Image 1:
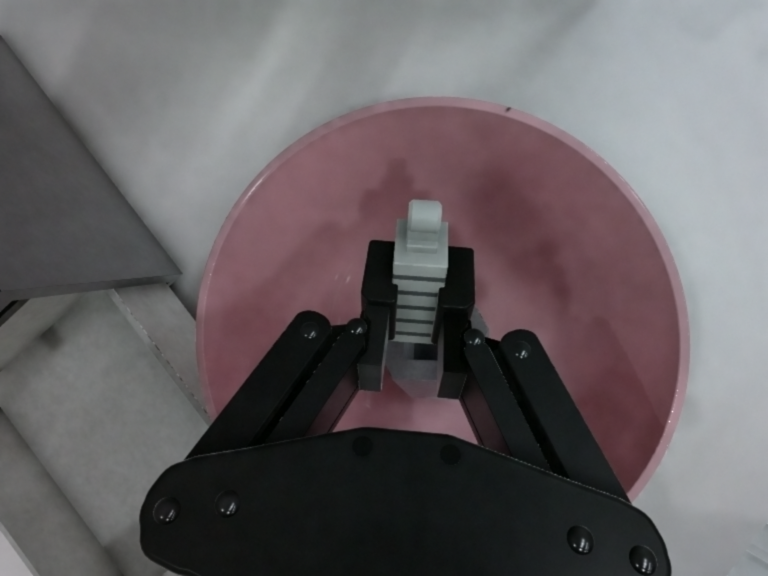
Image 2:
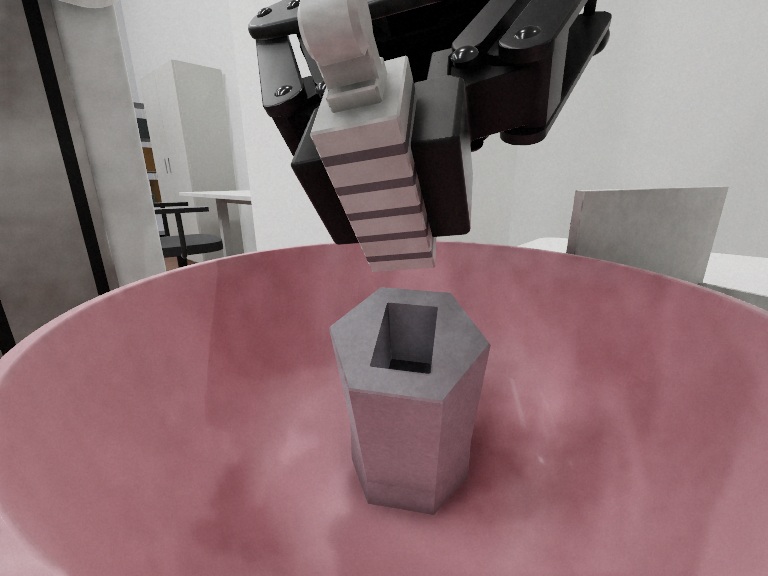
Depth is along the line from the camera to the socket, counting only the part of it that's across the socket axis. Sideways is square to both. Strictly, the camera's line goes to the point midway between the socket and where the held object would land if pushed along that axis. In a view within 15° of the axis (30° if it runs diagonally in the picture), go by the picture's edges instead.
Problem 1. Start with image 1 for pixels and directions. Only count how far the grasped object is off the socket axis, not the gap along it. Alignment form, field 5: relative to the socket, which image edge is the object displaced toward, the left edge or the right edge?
Left edge
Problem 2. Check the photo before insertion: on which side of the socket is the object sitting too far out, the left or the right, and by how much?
The left, 1.4 mm
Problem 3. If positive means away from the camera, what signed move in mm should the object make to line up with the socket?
+2.4 mm
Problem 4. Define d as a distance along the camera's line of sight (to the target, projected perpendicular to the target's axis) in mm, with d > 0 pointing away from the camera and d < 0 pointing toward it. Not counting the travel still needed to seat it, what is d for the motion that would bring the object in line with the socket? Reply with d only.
2.4
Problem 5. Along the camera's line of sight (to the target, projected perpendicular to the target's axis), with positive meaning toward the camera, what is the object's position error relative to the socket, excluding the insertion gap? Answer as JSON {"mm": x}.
{"mm": 2.4}
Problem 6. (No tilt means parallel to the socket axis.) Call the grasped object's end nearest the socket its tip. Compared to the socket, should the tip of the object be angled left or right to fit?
Right.
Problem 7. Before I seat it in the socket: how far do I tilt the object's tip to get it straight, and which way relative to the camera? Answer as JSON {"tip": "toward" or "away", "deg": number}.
{"tip": "away", "deg": 14}
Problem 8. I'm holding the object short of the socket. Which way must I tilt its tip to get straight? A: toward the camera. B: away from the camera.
B
